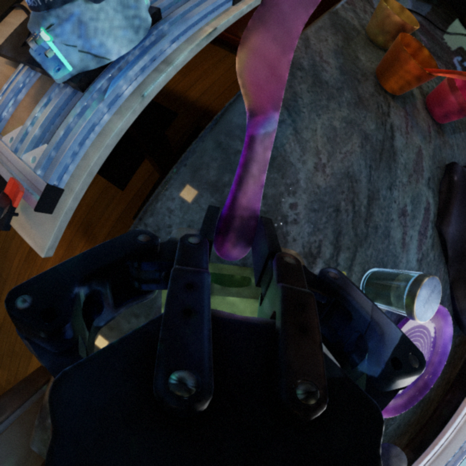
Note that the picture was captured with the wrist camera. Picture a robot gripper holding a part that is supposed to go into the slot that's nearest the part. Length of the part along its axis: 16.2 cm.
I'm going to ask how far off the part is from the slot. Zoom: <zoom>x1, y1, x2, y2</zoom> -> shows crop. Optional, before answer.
<zoom>100, 110, 340, 350</zoom>
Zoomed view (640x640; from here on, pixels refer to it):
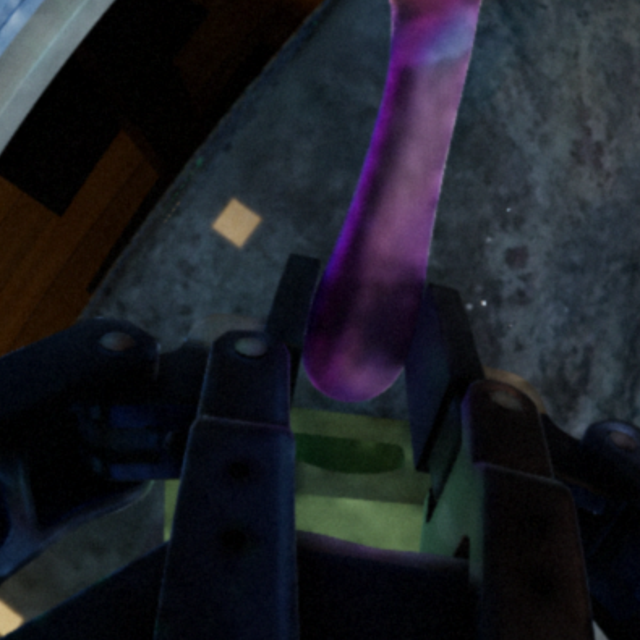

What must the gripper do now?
Swing the part's tail end 10 degrees away from the viewer, pivoting on its leading end. Move the part 4.2 mm to the right. Then slide it straight in.
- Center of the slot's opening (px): (348,455)
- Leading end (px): (346,392)
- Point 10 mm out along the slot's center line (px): (357,424)
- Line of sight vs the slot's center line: 50 degrees
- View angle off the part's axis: 46 degrees

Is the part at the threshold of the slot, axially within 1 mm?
No
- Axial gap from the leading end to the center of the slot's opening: 17.0 mm
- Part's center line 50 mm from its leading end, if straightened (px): (397,188)
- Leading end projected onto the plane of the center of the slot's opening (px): (333,447)
